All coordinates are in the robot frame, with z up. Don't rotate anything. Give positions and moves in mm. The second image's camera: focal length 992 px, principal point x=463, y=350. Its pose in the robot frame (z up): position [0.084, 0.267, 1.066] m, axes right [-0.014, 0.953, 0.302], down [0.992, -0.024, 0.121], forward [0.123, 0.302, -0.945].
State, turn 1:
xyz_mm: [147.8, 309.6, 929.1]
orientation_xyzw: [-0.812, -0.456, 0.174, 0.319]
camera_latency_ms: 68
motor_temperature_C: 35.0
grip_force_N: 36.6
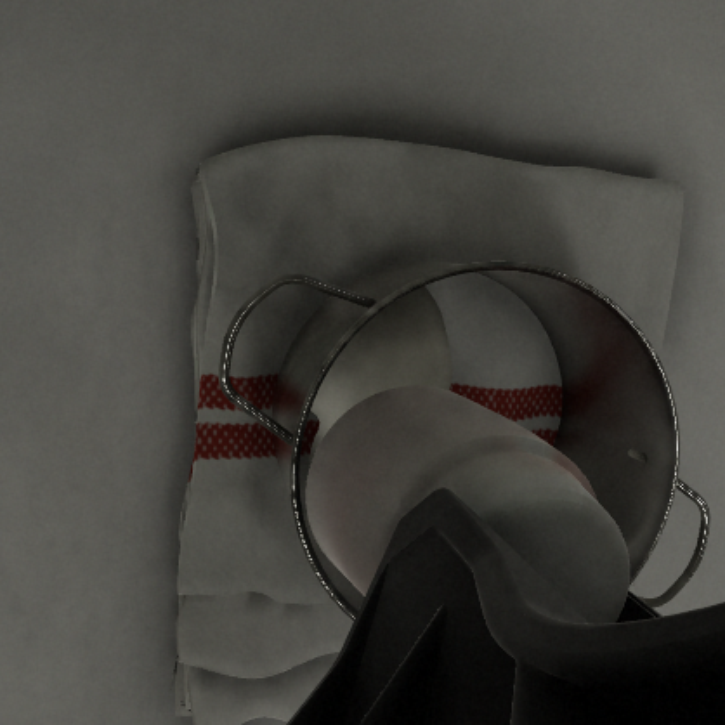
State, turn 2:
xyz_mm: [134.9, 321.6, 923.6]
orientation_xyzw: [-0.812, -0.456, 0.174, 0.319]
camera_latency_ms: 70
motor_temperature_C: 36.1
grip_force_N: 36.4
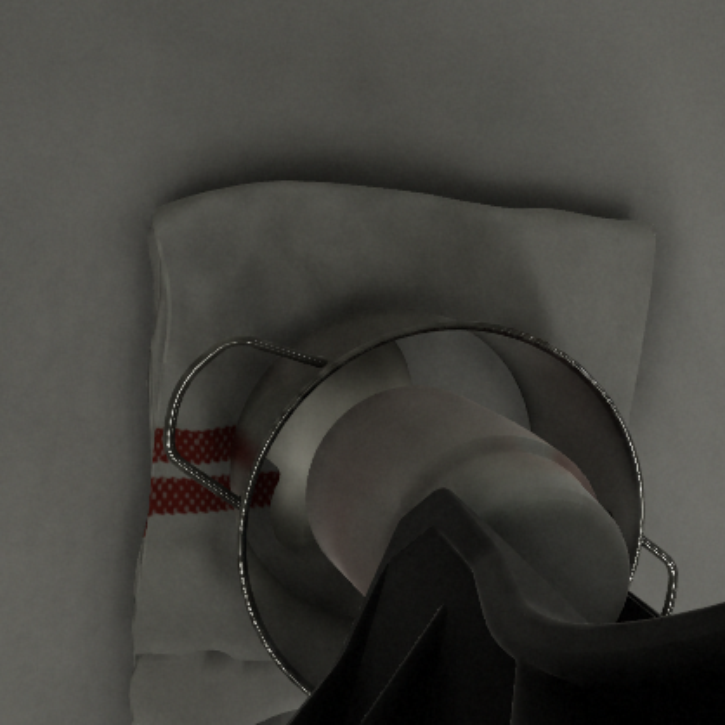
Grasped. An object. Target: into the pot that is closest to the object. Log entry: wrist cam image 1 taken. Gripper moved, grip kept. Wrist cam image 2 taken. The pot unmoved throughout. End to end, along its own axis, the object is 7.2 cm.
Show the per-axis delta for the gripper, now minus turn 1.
[-12.9, 12.0, -5.5]

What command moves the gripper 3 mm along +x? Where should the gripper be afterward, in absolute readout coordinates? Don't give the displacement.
[137.9, 321.6, 923.6]

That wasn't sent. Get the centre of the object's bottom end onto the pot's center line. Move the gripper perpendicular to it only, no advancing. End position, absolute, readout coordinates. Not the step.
[147.3, 332.6, 923.6]
